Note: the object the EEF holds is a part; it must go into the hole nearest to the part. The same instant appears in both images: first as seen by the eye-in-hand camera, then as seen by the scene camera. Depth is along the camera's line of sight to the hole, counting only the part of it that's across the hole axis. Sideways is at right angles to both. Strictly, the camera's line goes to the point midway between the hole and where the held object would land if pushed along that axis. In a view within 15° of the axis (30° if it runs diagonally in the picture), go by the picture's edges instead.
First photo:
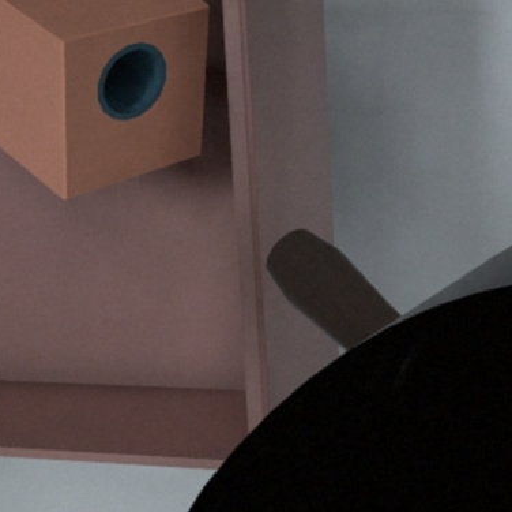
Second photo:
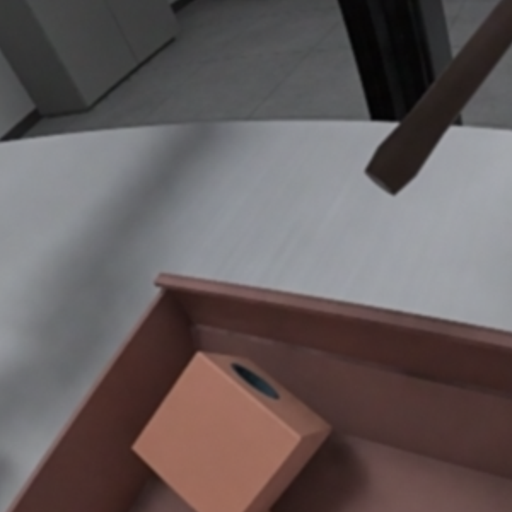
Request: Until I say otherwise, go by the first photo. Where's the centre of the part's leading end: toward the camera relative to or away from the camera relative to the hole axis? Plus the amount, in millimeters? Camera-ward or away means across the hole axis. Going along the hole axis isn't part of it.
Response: toward, 5.6 mm
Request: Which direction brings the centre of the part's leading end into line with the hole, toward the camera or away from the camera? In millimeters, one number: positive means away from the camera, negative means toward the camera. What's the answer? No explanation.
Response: +5.6
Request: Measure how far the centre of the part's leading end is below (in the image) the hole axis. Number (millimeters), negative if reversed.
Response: +5.8
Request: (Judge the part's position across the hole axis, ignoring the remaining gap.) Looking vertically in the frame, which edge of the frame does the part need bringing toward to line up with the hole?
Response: The top edge
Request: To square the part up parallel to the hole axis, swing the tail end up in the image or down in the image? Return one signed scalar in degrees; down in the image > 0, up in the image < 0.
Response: -6
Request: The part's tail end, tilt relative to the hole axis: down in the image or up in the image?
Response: down
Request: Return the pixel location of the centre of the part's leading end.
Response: (289, 253)
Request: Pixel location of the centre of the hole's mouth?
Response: (132, 82)
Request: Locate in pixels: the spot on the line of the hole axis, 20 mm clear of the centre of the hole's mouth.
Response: (224, 146)
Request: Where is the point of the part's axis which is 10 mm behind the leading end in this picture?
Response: (344, 305)
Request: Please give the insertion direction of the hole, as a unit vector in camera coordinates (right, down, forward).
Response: [-0.69, -0.50, 0.53]
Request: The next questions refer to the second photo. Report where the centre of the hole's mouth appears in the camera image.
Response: (255, 380)
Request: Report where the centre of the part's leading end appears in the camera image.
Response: (379, 183)
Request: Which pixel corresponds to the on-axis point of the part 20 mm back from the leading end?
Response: (446, 98)
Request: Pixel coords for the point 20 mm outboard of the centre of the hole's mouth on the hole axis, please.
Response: (316, 294)
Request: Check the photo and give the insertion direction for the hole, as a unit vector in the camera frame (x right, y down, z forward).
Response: [-0.55, 0.81, 0.20]
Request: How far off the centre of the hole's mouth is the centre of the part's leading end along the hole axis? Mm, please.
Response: 42.1 mm
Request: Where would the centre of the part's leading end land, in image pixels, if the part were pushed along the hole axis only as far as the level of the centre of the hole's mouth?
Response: (241, 382)
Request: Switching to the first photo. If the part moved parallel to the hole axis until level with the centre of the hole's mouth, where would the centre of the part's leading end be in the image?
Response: (82, 99)
